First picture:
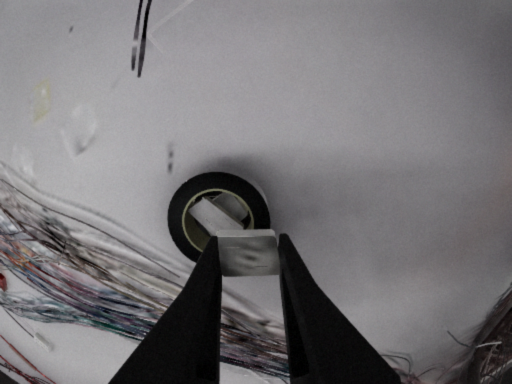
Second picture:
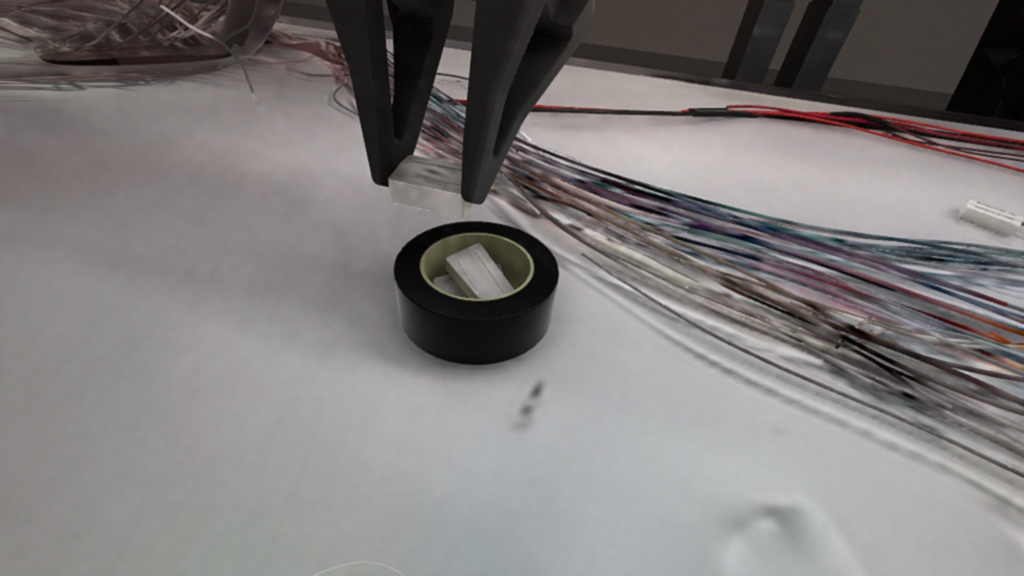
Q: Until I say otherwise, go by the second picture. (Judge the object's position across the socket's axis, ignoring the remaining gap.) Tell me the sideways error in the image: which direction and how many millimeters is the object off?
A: Left, 14 mm
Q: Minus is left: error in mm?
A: -14 mm
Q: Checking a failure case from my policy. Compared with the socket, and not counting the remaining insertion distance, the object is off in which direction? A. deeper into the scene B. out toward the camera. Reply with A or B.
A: A
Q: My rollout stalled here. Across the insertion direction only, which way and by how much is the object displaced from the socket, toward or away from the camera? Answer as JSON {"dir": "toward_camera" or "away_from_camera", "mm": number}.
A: {"dir": "away_from_camera", "mm": 11}
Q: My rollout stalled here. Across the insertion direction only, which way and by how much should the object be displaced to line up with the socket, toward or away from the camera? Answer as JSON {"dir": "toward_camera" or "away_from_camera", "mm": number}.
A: {"dir": "toward_camera", "mm": 11}
